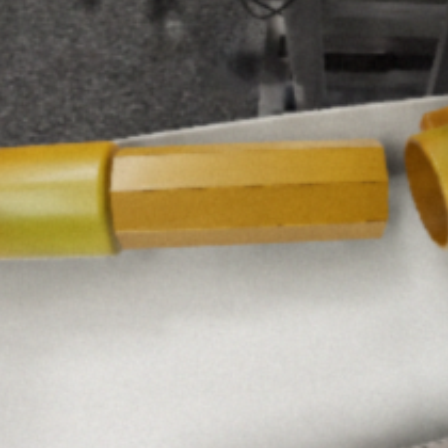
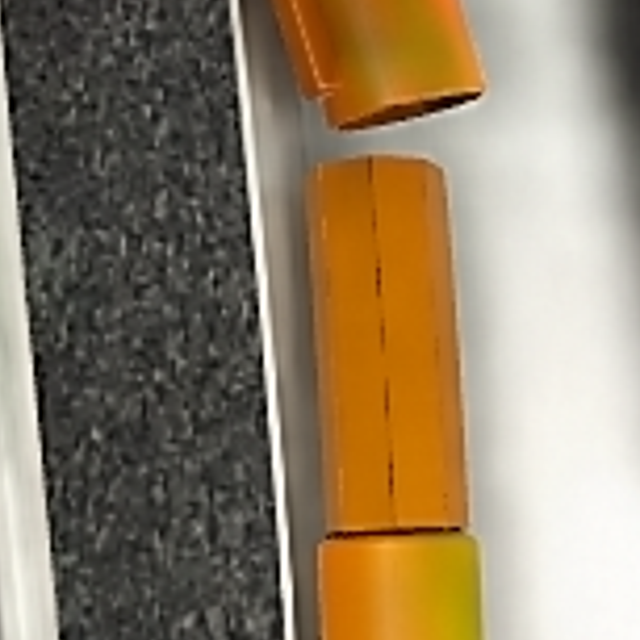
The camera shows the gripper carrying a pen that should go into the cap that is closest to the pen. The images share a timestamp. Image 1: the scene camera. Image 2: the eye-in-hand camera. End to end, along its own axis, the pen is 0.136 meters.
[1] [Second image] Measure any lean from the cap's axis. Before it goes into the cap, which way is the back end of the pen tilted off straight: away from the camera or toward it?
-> The back end is tilted 12° toward the camera.

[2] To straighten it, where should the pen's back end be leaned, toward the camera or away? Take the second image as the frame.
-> It should be leaned away from the camera.

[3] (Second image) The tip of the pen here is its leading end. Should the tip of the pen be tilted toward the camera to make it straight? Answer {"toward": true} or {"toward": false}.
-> {"toward": true}

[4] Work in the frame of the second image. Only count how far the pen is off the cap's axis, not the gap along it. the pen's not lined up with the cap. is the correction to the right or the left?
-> to the right

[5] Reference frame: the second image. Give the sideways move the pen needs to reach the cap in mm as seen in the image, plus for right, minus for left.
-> +5 mm

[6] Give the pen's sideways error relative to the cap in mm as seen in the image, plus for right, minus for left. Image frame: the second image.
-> -5 mm

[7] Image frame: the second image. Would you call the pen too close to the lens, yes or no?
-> No

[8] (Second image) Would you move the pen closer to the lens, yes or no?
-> Yes

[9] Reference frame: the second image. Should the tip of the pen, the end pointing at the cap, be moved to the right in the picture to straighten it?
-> No

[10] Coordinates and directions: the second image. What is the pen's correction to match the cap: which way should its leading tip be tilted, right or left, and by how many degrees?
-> Left, 10 degrees
